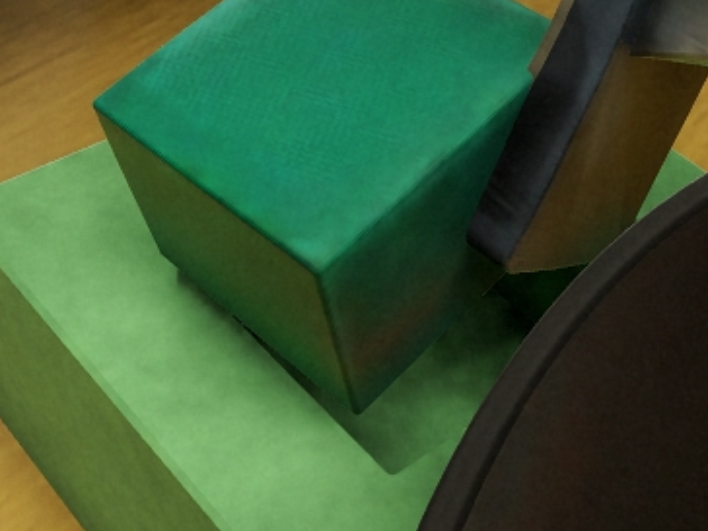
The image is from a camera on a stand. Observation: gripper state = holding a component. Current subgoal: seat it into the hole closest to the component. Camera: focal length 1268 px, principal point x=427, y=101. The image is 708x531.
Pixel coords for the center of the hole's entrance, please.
x=419, y=289
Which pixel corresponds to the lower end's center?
x=371, y=224
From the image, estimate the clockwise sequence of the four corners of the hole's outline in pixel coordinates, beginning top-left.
x=188, y=270, x=438, y=145, x=644, y=307, x=393, y=481
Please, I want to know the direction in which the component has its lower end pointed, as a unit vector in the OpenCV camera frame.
[0.10, 0.67, 0.74]
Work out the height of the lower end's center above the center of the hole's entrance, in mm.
7.1
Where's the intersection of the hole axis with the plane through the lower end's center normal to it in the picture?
x=426, y=242
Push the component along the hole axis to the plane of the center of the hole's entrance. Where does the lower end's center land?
x=366, y=272
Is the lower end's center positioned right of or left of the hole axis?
Left
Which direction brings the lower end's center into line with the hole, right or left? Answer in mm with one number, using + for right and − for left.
6.0
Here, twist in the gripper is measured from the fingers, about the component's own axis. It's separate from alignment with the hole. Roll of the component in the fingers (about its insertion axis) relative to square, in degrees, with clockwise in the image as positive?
-3°
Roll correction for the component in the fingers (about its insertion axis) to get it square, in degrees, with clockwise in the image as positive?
3°
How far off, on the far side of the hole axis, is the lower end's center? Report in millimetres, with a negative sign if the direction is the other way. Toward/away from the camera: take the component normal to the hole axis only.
1.5
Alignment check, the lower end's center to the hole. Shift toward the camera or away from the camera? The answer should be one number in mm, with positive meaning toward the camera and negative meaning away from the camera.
1.5
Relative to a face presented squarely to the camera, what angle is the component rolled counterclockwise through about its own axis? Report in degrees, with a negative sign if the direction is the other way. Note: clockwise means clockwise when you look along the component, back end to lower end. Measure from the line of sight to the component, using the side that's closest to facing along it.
36
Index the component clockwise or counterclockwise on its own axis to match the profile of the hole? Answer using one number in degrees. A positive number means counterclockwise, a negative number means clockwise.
-5
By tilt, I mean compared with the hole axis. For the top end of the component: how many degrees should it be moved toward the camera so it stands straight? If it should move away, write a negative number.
-11°
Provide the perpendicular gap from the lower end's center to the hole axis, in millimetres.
6.2
